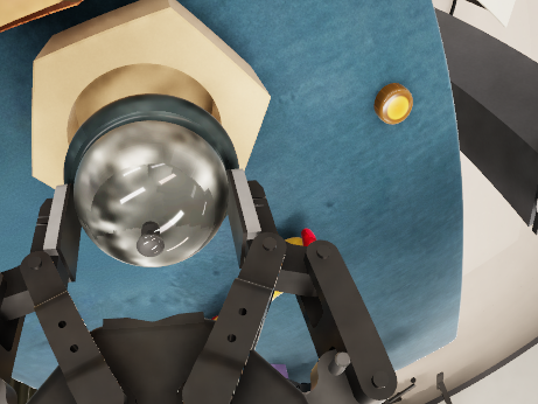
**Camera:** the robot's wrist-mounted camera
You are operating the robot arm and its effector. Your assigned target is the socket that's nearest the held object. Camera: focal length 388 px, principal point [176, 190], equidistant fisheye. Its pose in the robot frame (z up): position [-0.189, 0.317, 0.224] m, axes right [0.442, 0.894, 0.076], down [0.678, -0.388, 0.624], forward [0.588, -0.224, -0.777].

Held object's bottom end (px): [151, 178]
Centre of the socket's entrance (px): [144, 137]
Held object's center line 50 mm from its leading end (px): [150, 243]
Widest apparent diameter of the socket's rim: 155 px
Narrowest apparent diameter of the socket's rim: 133 px
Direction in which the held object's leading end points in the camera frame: [-0.05, -0.48, 0.88]
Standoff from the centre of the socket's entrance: 34.2 mm
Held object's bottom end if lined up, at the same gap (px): [145, 175]
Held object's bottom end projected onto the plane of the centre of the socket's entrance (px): [149, 140]
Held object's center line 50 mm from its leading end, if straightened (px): [155, 260]

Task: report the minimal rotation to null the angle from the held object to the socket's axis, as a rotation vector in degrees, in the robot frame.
[3, 10, 0]

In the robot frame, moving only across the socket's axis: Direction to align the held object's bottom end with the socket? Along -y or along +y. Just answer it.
-y

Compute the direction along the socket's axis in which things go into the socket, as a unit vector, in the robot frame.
[0.00, 0.00, -1.00]

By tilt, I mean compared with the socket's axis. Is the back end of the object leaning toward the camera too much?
Yes

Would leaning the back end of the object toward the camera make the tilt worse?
Yes

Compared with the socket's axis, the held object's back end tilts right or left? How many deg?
Left, 1.6°

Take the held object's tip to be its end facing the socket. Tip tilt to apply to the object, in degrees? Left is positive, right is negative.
+1.6°

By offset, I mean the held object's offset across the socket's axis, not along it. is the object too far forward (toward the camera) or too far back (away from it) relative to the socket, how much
too far back, 2.2 mm
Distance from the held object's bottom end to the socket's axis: 3.6 mm
